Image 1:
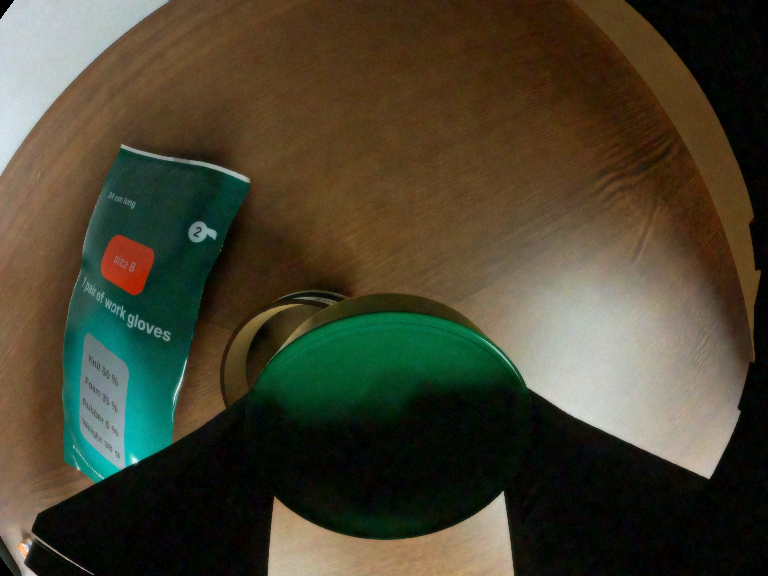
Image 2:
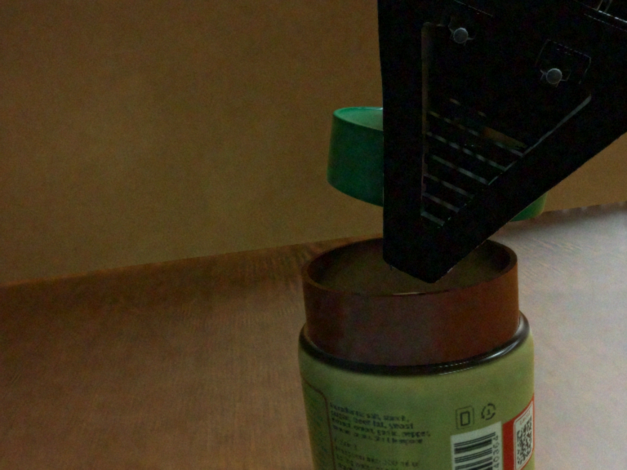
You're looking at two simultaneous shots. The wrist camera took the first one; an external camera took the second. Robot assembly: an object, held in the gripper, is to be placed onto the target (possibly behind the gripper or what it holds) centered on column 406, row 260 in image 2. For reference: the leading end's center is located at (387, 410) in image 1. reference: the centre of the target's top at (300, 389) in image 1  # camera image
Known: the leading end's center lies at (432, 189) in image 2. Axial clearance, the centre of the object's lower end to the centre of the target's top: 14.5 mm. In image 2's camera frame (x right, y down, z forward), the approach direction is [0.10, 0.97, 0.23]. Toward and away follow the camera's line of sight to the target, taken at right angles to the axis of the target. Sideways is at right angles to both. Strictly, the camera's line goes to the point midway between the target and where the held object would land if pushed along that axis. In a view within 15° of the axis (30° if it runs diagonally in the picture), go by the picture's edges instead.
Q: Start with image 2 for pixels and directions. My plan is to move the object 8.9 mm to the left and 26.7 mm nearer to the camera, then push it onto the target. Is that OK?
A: Not yet. Tilt the object's rear end 13° to the left and 3° further from the camera, pivoting on its leading end. Then make that move, and slide it straight on.
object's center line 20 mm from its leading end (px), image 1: (390, 457)
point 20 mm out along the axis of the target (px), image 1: (281, 408)
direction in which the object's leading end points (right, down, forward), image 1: [-0.02, -0.18, 0.98]
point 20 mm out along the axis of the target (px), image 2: (401, 190)
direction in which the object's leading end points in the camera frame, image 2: [-0.11, 0.95, 0.31]
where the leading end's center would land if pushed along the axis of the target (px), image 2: (435, 234)
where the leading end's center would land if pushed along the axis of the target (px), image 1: (387, 395)
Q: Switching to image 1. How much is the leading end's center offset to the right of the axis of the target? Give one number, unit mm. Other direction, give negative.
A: 26.4
